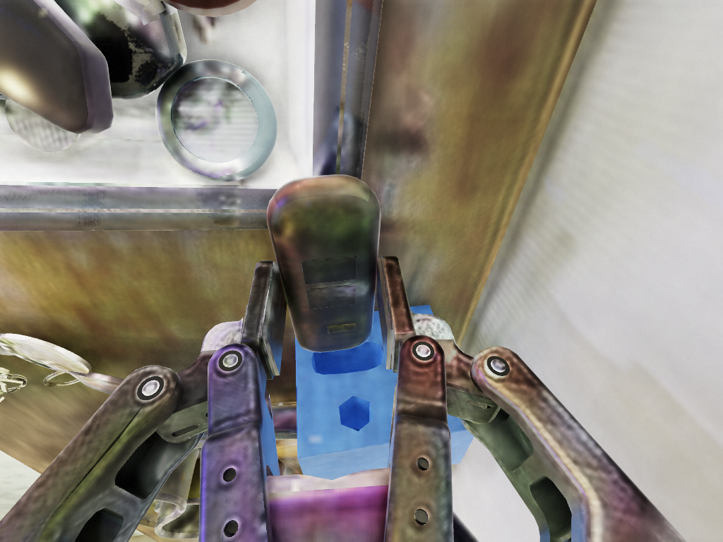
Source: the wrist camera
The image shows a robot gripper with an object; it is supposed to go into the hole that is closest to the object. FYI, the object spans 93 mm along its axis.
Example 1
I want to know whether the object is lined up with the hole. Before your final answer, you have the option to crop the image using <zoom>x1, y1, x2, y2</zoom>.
<zoom>210, 90, 560, 440</zoom>
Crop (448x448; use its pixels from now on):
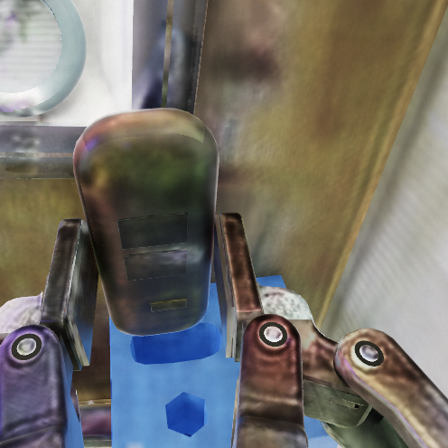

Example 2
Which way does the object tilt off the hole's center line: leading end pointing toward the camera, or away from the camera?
Away

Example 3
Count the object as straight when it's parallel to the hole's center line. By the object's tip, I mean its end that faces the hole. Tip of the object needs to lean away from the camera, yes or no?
No

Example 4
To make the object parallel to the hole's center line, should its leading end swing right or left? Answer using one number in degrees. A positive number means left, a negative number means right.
0

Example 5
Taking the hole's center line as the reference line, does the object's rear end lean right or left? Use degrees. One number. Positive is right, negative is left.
0

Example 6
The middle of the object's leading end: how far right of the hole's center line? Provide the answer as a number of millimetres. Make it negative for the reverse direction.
-5.8

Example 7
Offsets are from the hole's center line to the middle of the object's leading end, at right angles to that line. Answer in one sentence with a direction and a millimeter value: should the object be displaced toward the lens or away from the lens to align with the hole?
It should be displaced 7.3 mm away from the lens.

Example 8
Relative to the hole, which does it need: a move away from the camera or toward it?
away
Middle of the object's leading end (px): (160, 324)
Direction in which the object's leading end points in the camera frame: [-0.01, 0.66, 0.75]
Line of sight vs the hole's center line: 33°
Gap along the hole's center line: 25.4 mm
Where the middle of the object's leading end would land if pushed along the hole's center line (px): (164, 360)
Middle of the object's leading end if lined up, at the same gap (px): (174, 307)
